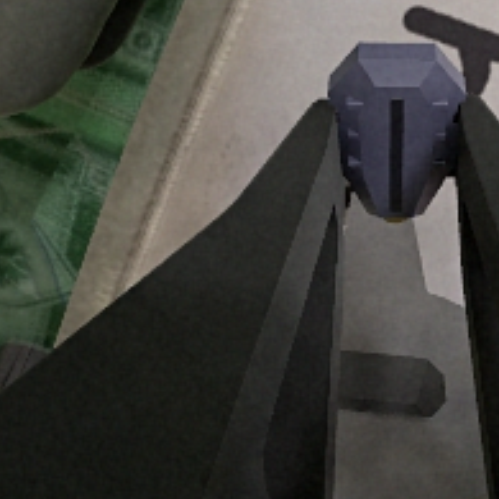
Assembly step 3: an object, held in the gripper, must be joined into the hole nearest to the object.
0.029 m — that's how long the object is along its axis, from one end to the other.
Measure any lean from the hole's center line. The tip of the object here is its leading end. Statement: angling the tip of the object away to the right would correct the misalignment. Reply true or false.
false

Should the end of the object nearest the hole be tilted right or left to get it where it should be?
left

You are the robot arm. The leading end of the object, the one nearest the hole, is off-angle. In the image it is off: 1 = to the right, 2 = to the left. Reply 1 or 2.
1

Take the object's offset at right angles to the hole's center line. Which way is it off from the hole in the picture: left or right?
Left

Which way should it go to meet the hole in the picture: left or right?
Right

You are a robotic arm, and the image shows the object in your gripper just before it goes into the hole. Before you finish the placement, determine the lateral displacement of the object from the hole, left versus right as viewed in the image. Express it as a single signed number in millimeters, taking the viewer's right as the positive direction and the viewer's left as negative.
-3.6 mm

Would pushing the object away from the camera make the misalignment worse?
No

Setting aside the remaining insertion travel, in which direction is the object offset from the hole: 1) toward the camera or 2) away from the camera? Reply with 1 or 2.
1

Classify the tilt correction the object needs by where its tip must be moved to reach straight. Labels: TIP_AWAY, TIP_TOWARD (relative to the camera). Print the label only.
TIP_TOWARD

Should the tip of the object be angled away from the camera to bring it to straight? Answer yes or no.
no
